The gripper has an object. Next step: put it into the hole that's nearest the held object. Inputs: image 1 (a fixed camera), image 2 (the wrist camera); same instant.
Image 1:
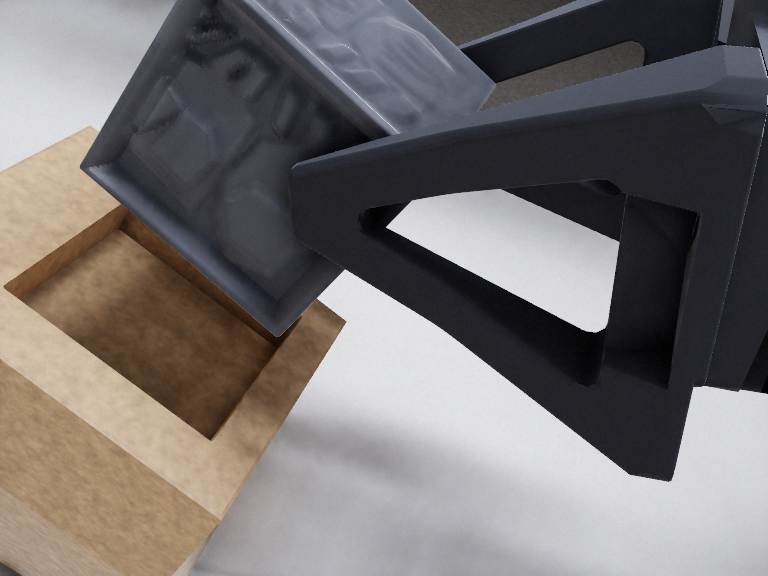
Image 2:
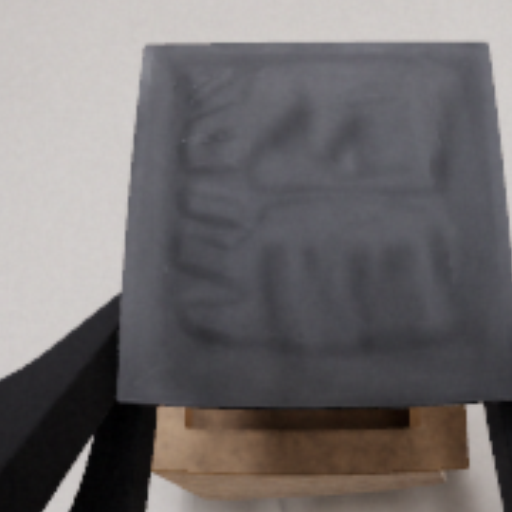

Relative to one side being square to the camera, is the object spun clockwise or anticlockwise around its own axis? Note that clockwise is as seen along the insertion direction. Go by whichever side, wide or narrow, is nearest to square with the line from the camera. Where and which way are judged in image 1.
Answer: Clockwise
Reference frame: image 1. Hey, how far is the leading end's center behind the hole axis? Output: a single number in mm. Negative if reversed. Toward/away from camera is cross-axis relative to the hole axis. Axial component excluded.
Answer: 2.7
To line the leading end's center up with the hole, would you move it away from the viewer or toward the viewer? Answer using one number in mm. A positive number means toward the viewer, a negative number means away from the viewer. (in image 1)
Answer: 2.7
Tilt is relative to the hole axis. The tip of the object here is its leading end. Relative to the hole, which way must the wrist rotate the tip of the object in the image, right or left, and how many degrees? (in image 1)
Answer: Right, 4 degrees
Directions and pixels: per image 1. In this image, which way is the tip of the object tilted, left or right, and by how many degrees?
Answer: Left, 4 degrees
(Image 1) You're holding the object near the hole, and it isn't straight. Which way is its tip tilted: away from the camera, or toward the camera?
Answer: away
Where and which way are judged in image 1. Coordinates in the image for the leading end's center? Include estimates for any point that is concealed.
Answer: (237, 202)
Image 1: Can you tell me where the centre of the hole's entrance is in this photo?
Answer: (171, 303)
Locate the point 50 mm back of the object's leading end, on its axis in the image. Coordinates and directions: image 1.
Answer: (361, 44)
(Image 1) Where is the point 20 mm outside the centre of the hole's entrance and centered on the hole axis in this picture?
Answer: (205, 250)
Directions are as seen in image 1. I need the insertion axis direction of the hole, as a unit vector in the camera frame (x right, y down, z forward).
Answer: [-0.55, 0.64, 0.53]
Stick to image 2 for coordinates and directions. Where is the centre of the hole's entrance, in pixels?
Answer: (301, 318)
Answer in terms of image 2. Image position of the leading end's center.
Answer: (319, 282)
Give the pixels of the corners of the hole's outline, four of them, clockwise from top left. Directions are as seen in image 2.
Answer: (193, 210), (408, 212), (420, 427), (184, 428)
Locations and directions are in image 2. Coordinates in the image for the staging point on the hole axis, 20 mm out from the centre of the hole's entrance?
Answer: (304, 300)
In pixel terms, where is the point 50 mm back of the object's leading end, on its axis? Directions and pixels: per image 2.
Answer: (317, 218)
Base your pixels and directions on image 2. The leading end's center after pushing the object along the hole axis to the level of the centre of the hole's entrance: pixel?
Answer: (312, 316)
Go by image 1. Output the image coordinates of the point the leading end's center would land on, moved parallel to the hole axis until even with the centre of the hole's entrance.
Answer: (175, 297)
